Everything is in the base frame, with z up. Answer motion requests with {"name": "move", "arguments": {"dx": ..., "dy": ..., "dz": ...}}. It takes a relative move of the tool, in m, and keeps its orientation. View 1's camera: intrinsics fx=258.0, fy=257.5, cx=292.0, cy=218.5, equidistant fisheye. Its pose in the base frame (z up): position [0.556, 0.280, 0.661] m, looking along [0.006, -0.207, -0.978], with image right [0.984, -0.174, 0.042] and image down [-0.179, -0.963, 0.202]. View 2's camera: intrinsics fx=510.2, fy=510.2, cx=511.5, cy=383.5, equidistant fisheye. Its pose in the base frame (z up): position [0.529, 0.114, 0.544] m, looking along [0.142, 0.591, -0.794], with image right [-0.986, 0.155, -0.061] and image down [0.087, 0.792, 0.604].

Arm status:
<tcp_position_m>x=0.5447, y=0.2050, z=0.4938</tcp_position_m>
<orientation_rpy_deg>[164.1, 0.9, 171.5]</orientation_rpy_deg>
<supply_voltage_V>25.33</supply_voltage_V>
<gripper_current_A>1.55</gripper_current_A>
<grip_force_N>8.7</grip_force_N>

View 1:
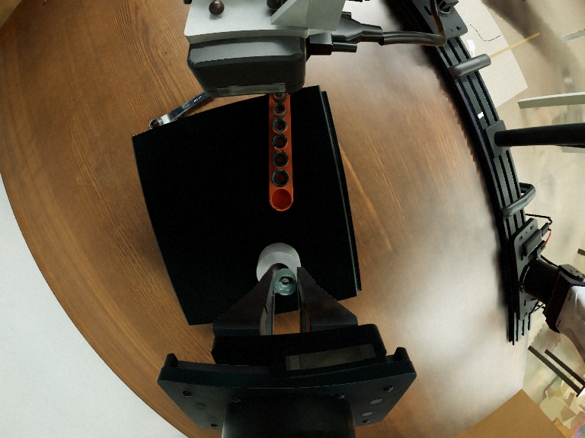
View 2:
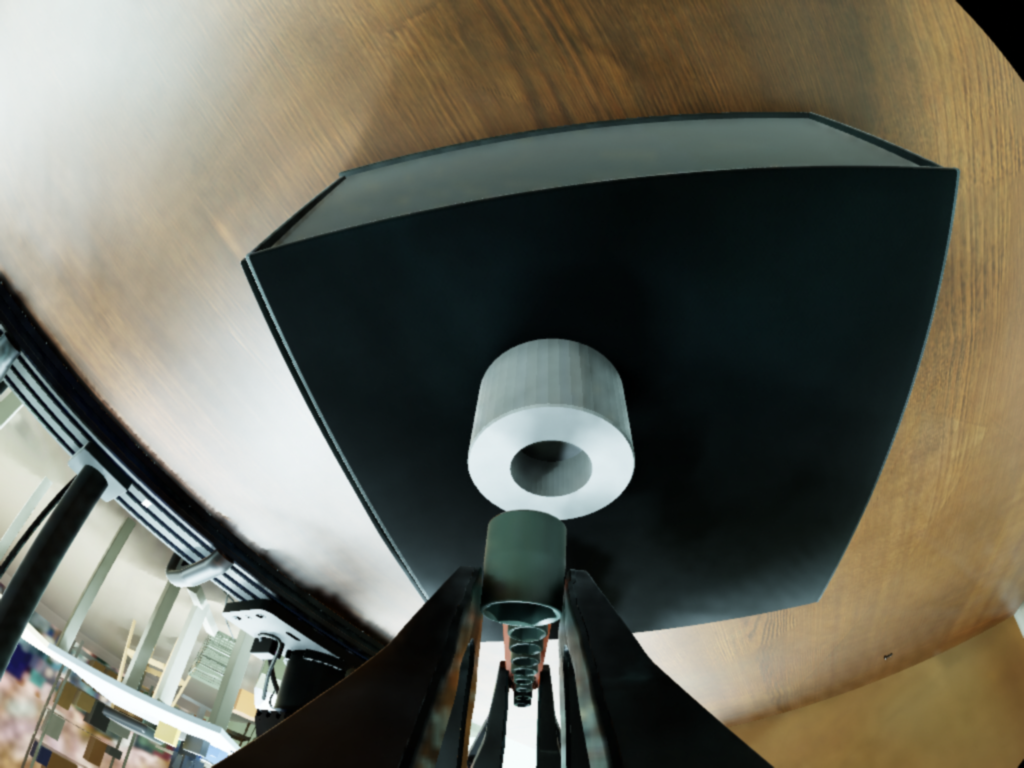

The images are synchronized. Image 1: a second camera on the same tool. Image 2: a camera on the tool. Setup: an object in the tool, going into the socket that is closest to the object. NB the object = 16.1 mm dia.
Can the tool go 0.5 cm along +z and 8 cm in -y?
{"name": "move", "arguments": {"dx": 0.0000, "dy": -0.0800, "dz": 0.0050}}
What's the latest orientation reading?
[164.1, 0.9, 171.5]
